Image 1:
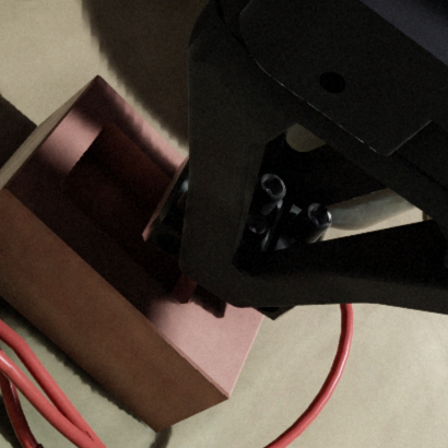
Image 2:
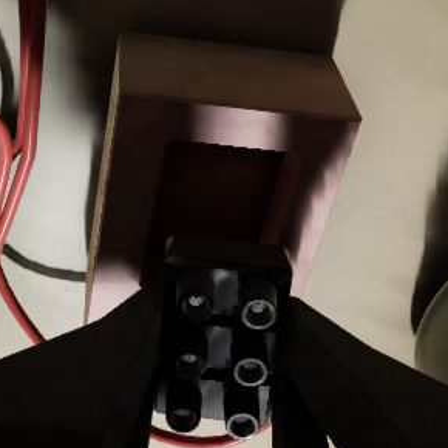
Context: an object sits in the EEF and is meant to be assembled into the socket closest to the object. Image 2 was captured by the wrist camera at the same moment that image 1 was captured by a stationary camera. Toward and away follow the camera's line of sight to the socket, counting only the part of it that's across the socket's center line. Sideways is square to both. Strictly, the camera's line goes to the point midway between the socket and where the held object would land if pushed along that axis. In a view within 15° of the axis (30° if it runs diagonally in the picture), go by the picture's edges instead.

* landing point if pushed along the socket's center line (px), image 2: [215, 293]
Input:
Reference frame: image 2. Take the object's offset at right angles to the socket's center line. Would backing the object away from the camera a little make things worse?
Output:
Yes
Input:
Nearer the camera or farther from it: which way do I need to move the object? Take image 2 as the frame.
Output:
Nearer the camera.
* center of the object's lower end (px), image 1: [226, 243]
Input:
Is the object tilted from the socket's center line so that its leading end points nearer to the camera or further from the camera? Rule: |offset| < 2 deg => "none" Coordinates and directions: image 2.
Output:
further
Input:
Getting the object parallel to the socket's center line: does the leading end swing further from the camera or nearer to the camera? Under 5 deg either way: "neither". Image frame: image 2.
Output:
nearer
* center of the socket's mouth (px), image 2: [216, 226]
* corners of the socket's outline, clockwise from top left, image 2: [166, 138], [304, 154], [259, 301], [137, 290]
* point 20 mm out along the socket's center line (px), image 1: [212, 166]
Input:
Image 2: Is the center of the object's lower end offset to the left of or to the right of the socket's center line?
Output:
left
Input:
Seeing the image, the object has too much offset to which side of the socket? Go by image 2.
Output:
The left
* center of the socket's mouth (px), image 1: [146, 211]
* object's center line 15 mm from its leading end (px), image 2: [219, 363]
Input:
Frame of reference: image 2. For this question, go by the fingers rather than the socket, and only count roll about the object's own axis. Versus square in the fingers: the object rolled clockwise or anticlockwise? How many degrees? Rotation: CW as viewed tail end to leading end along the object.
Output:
0 deg
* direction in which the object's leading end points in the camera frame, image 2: [0.08, -0.35, 0.93]
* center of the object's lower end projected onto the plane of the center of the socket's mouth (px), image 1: [207, 255]
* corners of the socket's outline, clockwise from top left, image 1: [109, 119], [224, 231], [185, 307], [57, 187]
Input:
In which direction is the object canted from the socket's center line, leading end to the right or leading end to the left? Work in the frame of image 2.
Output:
right
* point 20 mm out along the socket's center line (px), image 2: [228, 306]
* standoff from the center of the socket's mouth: 5.8 mm
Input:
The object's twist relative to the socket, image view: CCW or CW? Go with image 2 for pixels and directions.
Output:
CCW
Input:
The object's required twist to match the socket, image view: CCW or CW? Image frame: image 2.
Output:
CW
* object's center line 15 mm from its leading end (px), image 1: [261, 207]
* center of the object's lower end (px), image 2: [218, 315]
